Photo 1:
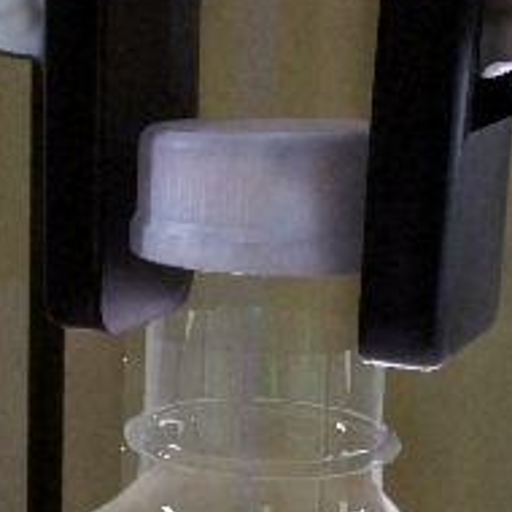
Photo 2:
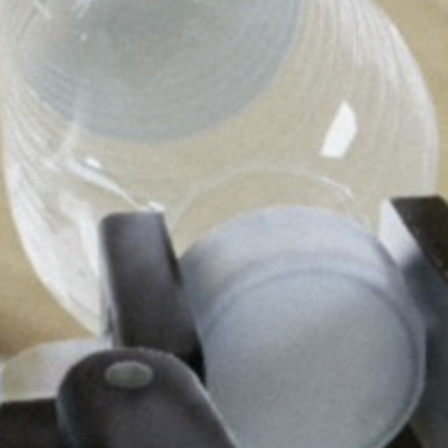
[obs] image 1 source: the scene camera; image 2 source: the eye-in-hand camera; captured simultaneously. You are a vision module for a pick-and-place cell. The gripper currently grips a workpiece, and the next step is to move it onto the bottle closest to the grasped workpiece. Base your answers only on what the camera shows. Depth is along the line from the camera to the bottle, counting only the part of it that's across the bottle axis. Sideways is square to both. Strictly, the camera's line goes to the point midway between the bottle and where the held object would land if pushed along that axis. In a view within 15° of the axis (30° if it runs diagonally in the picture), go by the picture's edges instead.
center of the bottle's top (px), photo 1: (260, 424)
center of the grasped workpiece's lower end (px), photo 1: (276, 252)
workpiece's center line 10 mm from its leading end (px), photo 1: (281, 148)
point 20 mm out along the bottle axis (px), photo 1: (269, 227)
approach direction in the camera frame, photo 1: [0.00, 0.97, 0.24]
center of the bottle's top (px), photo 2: (265, 269)
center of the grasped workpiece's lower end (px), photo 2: (280, 322)
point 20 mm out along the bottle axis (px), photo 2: (297, 344)
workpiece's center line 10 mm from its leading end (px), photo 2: (298, 365)
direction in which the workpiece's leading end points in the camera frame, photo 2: [-0.10, -0.37, 0.92]
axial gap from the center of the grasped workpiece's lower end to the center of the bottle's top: 18 mm
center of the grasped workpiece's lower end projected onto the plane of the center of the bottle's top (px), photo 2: (253, 256)
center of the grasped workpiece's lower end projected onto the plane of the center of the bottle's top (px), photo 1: (268, 430)
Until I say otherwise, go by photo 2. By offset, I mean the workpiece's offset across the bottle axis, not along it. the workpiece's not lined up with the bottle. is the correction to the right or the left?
to the right
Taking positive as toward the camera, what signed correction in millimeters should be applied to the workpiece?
-2 mm
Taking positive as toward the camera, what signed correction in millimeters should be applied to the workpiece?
-2 mm
